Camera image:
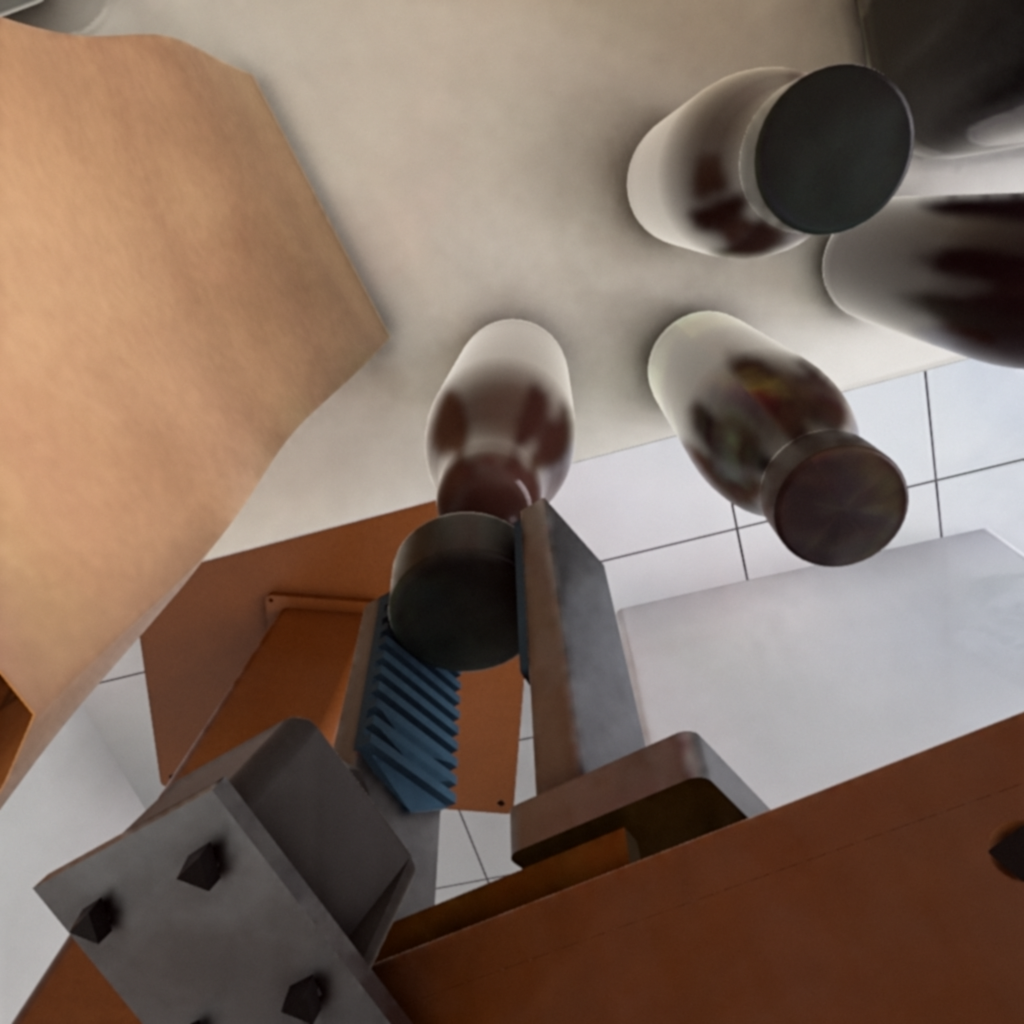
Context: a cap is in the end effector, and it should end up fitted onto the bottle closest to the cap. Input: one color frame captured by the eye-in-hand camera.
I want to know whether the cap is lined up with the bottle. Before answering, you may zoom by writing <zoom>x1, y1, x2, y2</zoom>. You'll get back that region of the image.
<zoom>330, 420, 570, 660</zoom>
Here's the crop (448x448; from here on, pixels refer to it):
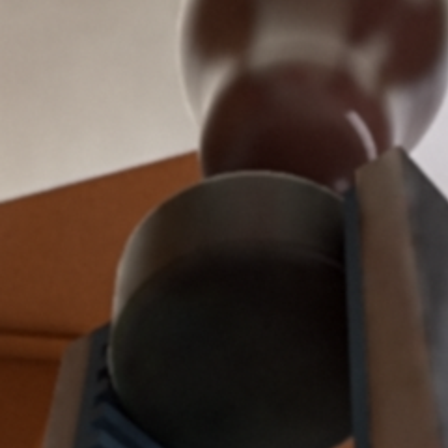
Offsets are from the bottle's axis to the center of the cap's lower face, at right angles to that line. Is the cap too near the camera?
No
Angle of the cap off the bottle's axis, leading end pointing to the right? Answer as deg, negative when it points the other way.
-8
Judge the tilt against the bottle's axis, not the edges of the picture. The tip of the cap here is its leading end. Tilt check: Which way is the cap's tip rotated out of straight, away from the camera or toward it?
The tip is rotated 8° toward the camera.
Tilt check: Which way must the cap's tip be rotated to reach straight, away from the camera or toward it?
The tip must be rotated 8° away from the camera.
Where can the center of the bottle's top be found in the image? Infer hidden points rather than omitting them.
(291, 175)
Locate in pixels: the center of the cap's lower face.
(253, 284)
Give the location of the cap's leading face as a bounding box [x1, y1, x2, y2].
[117, 169, 387, 389]
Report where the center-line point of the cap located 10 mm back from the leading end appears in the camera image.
(255, 337)
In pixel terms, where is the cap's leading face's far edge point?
(229, 388)
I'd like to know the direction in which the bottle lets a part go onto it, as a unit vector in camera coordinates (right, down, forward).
[0.04, -0.37, 0.93]
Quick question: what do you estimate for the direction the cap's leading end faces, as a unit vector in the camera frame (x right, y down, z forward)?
[-0.07, -0.52, 0.85]
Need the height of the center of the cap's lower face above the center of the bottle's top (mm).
25.0
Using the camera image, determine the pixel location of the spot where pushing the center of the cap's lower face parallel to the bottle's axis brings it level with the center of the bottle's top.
(272, 200)
